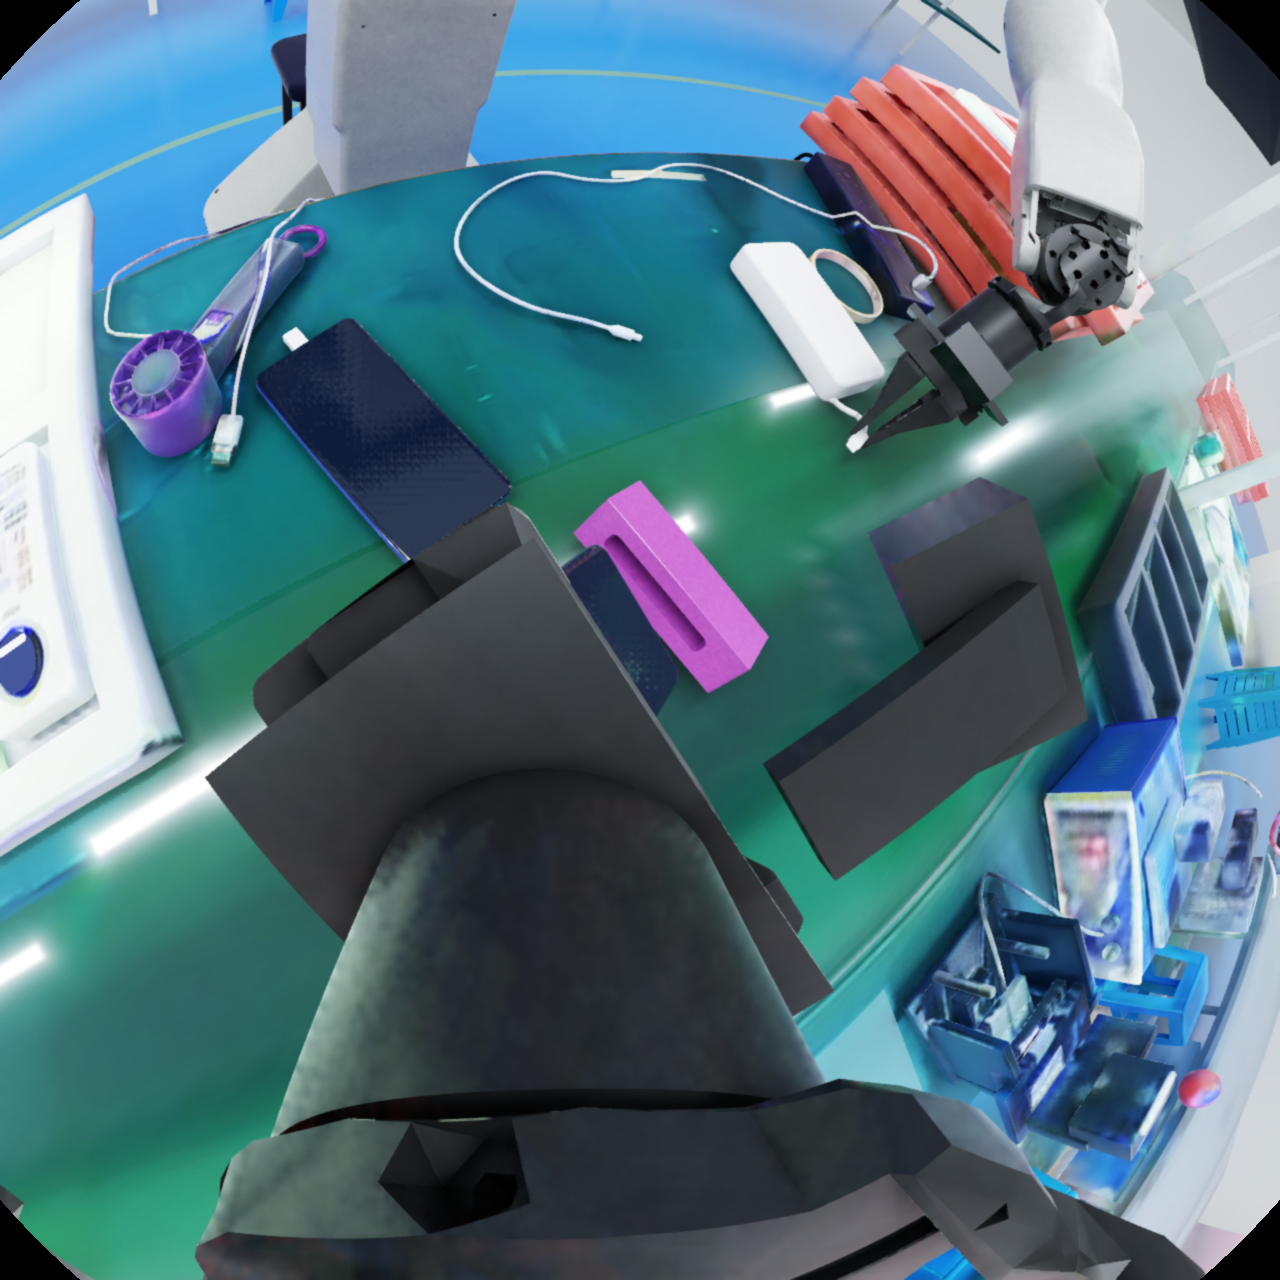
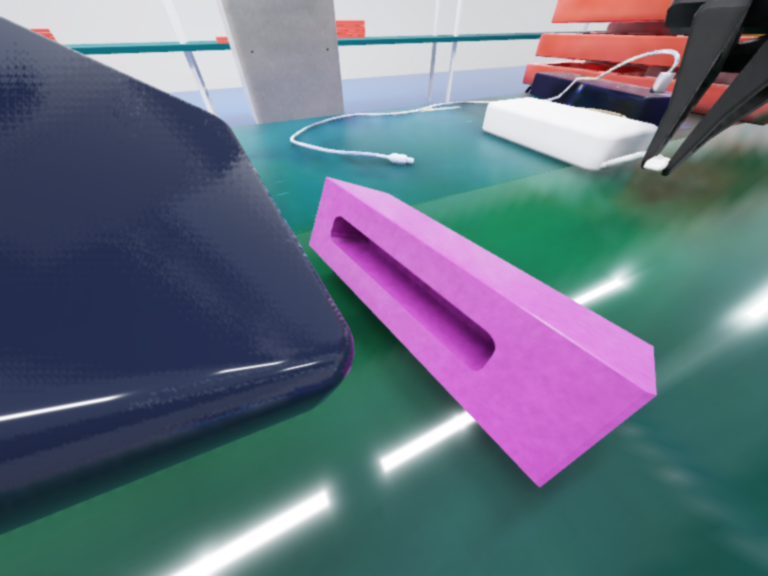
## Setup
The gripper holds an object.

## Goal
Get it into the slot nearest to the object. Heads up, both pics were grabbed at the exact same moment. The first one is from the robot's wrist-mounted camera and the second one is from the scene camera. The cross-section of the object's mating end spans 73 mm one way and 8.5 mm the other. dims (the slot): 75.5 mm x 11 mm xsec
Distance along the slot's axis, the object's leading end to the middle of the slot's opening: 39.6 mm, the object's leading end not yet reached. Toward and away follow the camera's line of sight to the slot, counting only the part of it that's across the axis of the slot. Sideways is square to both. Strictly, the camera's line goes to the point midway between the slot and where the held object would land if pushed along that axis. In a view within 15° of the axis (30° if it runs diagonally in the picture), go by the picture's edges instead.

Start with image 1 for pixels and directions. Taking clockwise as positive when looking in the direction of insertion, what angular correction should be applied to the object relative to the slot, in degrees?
-12°
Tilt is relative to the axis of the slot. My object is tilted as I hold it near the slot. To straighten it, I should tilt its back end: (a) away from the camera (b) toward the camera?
a
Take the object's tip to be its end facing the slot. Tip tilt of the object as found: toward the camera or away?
As found, the tip is tilted 6° away from the camera.
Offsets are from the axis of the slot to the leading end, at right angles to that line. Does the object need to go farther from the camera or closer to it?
Farther from the camera, by 14.1 mm.
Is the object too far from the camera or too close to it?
Too close to the camera, by 14.1 mm.
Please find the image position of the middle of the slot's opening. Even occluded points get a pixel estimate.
(655,593)
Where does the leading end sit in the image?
(636,612)
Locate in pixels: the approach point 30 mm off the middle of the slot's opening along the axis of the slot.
(628,619)
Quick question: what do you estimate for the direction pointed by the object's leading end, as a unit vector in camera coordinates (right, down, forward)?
[0.35, -0.44, 0.83]
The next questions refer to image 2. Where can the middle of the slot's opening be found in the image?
(390,275)
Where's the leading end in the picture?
(271,217)
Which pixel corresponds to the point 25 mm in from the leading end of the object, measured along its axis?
(68,171)
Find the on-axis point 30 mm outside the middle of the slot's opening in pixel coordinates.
(304,279)
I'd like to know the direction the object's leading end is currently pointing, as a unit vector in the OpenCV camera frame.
[0.65, 0.01, 0.76]
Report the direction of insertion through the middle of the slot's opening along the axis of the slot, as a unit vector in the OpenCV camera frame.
[0.71, -0.07, 0.70]
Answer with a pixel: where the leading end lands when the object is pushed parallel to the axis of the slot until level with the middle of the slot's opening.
(405,234)
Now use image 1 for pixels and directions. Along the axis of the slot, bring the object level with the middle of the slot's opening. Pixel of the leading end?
(671,577)
